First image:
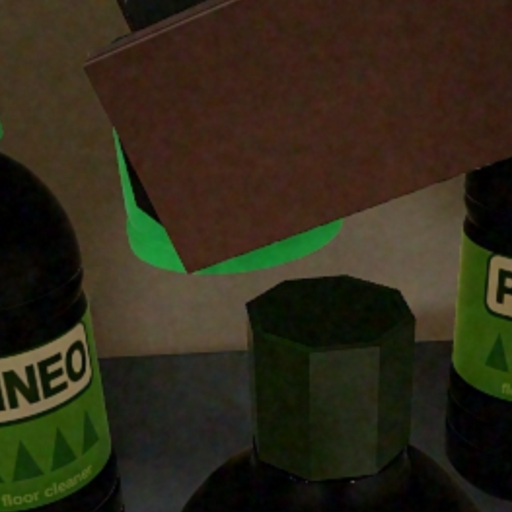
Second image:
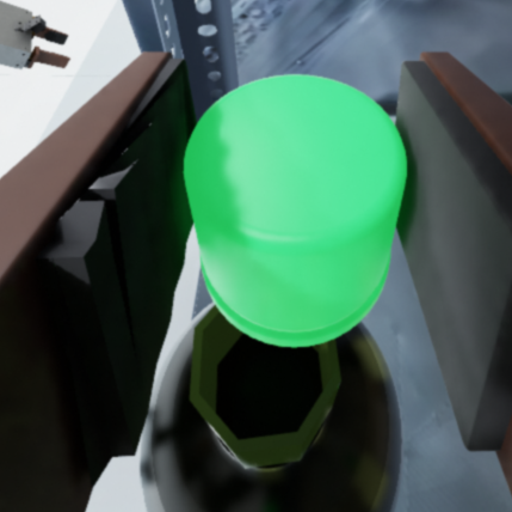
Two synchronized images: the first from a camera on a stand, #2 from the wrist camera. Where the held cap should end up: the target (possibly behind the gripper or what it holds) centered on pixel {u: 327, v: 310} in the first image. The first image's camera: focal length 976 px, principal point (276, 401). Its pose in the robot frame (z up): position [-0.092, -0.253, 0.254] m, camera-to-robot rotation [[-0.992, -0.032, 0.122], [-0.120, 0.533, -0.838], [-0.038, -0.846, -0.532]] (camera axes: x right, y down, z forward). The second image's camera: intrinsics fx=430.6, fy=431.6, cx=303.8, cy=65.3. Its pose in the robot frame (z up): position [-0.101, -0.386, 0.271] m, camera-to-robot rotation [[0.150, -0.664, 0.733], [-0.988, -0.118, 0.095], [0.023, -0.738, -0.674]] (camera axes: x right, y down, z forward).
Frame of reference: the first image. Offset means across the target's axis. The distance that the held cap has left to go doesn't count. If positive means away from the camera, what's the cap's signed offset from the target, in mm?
+4.4 mm
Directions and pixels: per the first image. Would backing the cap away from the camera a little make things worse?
Yes
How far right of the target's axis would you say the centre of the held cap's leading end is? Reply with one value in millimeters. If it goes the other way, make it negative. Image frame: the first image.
-12.6
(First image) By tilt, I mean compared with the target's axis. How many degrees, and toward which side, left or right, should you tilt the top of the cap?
3 degrees, right
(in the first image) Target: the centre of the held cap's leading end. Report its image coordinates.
(236, 228)
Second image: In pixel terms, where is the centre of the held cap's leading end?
(295, 243)
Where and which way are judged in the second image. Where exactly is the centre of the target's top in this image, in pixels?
(265, 351)
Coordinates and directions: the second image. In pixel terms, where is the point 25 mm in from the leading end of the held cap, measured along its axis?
(295, 142)
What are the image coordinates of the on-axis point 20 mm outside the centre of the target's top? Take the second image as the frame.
(259, 306)
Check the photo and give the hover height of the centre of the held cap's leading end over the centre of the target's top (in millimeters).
11.4 mm
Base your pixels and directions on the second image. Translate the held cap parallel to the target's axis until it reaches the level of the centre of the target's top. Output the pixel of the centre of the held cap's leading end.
(295, 272)
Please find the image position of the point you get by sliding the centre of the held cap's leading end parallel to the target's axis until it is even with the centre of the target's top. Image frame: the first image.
(240, 300)
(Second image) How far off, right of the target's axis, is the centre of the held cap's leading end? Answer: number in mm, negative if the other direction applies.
5.6
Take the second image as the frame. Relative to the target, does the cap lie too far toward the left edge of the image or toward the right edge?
It lies too far toward the right edge.
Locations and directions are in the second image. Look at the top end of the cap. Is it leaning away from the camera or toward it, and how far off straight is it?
Away from the camera, 3 degrees
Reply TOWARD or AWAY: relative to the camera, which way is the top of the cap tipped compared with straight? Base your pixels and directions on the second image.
AWAY
